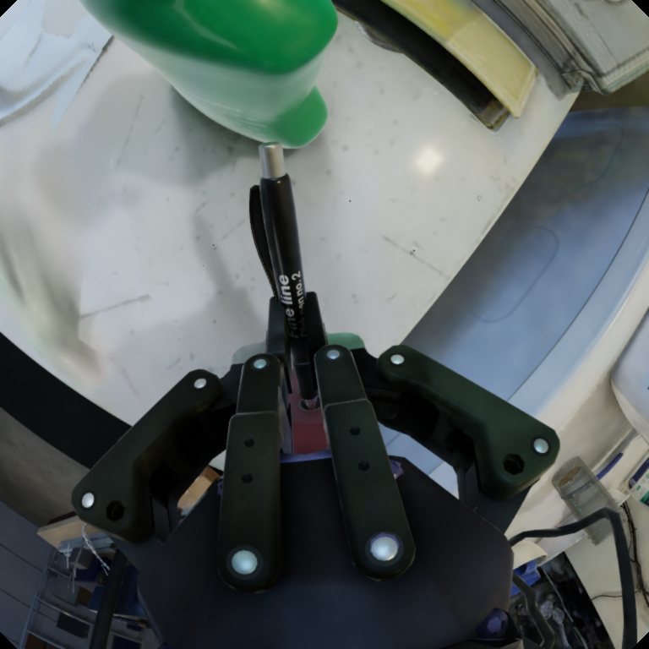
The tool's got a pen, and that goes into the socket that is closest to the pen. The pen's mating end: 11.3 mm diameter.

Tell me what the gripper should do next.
Swing the pen's back end 20° farther from the camera, pivoting on its leading end. Shift the pen 6.1 mm farther from the camera. Then guide it straight in.
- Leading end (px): (311, 408)
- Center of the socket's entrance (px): (311, 402)
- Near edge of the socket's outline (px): (312, 409)
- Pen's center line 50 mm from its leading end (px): (302, 357)
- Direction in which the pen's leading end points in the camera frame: [0.06, 0.71, 0.71]
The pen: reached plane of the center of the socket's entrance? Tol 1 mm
Yes
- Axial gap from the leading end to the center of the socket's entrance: 0.5 mm
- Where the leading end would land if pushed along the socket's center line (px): (311, 409)
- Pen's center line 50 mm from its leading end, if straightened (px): (301, 335)
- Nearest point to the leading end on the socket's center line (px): (311, 402)
